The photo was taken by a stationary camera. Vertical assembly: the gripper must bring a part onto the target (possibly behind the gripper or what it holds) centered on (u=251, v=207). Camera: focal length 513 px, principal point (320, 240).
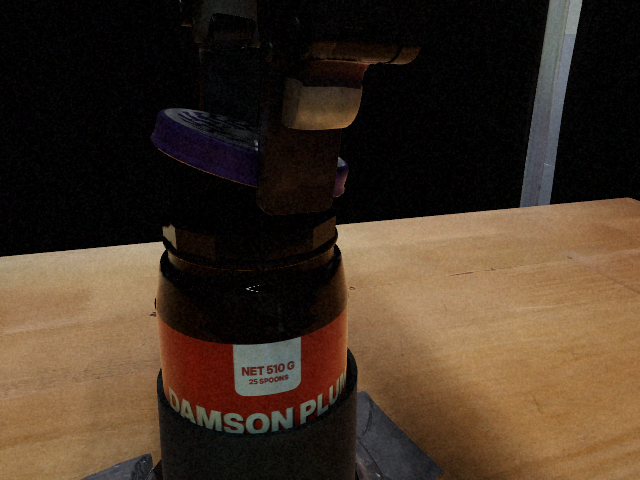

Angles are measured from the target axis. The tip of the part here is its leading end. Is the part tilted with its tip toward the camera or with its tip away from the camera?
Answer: It's tilted 2° with its tip toward the camera.
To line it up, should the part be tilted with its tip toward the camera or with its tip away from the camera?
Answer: Tilt it 2° with its tip away from the camera.
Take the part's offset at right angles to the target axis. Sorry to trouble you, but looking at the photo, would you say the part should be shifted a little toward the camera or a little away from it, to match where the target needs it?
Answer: toward
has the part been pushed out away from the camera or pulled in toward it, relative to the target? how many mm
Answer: pushed out away from the camera, 2.5 mm
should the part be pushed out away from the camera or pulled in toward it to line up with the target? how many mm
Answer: pulled in toward the camera, 2.5 mm
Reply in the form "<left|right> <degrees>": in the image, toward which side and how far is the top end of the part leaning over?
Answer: right 16
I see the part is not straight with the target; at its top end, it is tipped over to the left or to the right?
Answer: It is tipped to the right.
